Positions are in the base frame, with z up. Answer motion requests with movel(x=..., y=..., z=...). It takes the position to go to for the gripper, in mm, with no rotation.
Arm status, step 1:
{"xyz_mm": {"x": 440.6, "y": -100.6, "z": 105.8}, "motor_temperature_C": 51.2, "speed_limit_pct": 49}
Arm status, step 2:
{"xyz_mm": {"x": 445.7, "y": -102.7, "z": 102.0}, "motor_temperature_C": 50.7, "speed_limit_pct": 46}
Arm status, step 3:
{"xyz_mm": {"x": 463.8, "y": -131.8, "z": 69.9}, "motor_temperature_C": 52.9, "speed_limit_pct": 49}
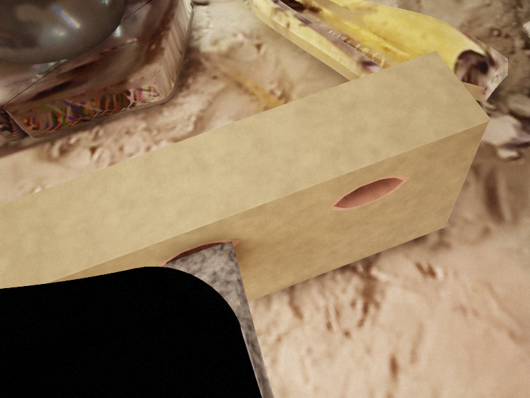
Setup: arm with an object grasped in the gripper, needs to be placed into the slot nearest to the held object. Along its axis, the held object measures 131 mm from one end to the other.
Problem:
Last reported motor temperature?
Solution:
52.9 C
